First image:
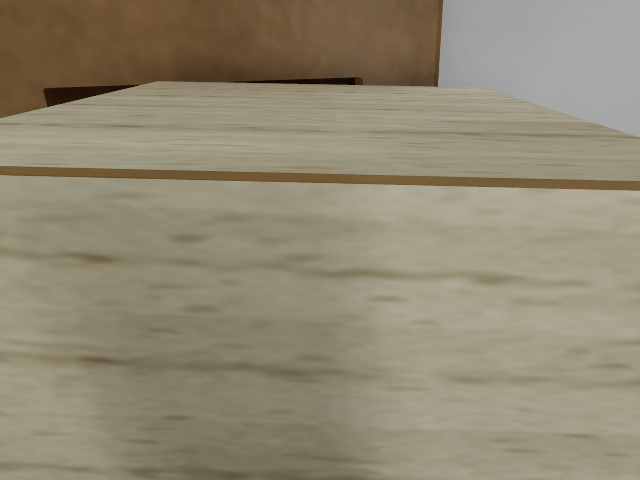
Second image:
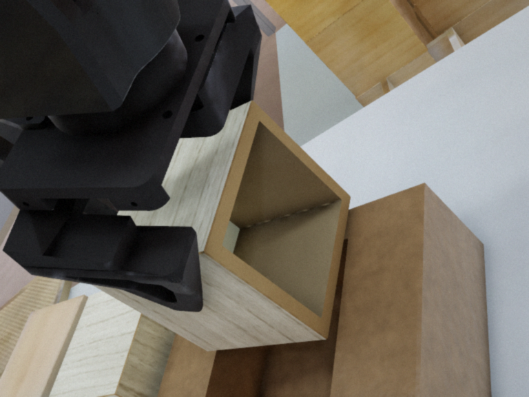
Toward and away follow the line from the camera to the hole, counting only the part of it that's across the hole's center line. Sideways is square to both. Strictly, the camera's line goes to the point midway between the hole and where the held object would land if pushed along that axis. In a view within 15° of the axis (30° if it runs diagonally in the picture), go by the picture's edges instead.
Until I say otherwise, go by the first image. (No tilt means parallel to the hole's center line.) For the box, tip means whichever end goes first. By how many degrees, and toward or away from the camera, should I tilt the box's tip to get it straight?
2 degrees, away from the camera.
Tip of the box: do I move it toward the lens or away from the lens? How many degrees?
Away from the lens, 2°
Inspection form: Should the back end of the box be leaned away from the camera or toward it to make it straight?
The back end should be leaned 2° toward the camera.
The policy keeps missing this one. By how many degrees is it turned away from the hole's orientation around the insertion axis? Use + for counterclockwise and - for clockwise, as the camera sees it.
-3°
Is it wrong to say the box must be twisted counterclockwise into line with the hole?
No
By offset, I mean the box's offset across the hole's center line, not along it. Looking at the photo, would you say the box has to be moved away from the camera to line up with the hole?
Yes
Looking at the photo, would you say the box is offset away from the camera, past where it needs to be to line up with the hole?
No
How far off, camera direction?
11.9 mm too close to the camera.
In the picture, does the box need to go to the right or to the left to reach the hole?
It needs to go to the left.
